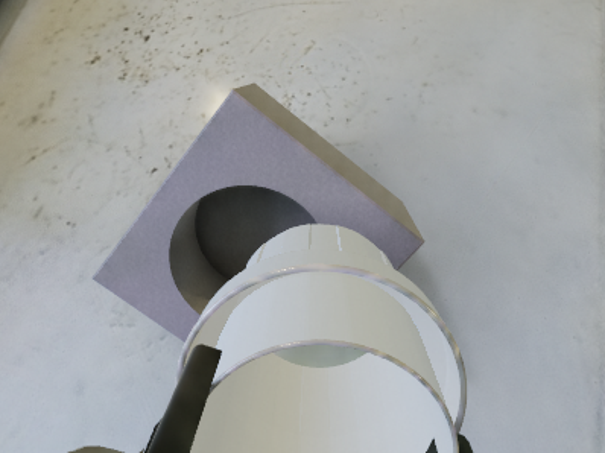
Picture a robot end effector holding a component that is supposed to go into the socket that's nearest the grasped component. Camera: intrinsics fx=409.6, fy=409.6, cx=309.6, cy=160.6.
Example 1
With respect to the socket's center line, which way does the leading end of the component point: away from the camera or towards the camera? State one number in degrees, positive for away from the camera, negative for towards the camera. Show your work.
Leading end at (319, 297)
50 mm back along its center line: (320, 406)
If it were straight, that would be at (316, 410)
The difference has a component of 4.4 px towards the camera
At about 3.39 px/mm, that's 4.4 / 3.39 = 1.3 mm
Its rear end leans asin(1.3 / 50) = 1° that way, so its leading end points away from the camera
Answer: 1
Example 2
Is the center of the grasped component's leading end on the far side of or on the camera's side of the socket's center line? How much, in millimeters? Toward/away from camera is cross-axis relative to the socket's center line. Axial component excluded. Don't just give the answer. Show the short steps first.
Leading end at (319, 297), socket at (248, 262)
Gap along the axis ≈ 33.9 mm
Pushed straight in, it lands at (320, 254)
Its miss has a component of 21.6 px towards the camera
Scale that way ≈ 2.04 px/mm
Offset = 21.6 / 2.04 = 10.6 mm
Answer: 10.6 mm to the camera's side
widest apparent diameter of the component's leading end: 159 px
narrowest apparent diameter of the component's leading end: 143 px
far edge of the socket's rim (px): (236, 331)
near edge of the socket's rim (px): (262, 187)
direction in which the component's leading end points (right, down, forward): [0.02, -0.21, 0.98]
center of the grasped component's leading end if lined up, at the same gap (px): (232, 306)
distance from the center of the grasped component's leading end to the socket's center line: 32.4 mm
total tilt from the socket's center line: 2 deg
